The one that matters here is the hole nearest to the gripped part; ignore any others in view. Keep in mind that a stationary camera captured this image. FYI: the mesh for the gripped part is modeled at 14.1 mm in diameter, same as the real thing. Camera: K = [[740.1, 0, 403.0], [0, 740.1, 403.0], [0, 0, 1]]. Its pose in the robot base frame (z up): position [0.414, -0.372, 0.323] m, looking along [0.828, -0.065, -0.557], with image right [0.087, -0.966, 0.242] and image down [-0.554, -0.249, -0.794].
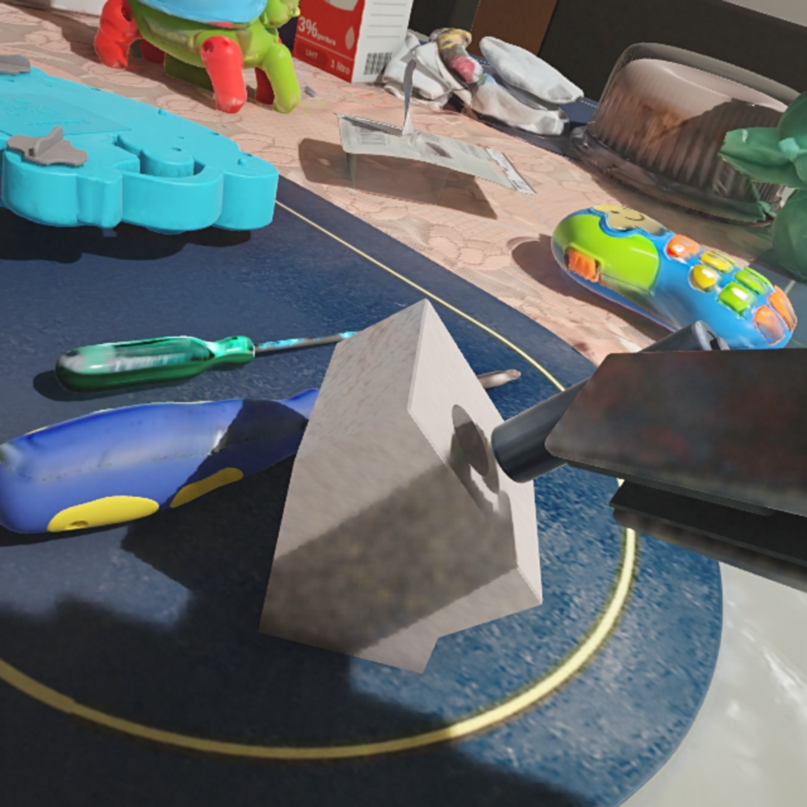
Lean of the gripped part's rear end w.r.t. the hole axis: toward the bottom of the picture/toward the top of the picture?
up
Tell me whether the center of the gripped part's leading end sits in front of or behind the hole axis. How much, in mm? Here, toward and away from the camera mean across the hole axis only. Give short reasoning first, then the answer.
Leading end at (509, 455), hole at (470, 440)
Gap along the axis ≈ 6.4 mm
Pushed straight in, it lands at (483, 465)
Its miss has a component of 1.7 px away from the viewer
Scale that way ≈ 1.3 px/mm
Offset = 1.7 / 1.3 = 1.3 mm
So: behind, 1.3 mm
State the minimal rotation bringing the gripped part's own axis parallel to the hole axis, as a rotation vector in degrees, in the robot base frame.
[11, 7, 7]
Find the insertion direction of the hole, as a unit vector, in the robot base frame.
[0.00, 0.70, -0.71]
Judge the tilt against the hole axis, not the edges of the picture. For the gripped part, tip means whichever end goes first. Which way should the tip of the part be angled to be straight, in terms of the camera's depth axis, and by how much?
Toward the camera, 14°
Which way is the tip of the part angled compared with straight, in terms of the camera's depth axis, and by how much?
Away from the camera, 14°
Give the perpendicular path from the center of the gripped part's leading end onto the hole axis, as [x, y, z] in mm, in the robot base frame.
[2.5, 4.3, 4.2]
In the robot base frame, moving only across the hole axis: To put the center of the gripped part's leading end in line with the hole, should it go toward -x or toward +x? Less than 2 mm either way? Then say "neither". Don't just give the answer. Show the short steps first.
Move toward the bottom of the picture ≈ -6.4 mm, along [-0.56, -0.59, -0.58]
Move away from the viewer ≈ -1.3 mm, along [0.83, -0.40, -0.39]
x: -6.4 × -0.56 + -1.3 × 0.83 = 2.5 mm
So: +x
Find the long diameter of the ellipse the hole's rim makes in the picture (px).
77 px
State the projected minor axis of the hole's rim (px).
22 px
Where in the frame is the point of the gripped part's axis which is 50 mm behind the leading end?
(724, 349)
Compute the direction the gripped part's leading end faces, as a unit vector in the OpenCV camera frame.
[-0.71, 0.43, 0.56]
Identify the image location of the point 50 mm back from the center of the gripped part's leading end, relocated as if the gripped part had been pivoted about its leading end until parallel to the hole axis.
(737, 363)
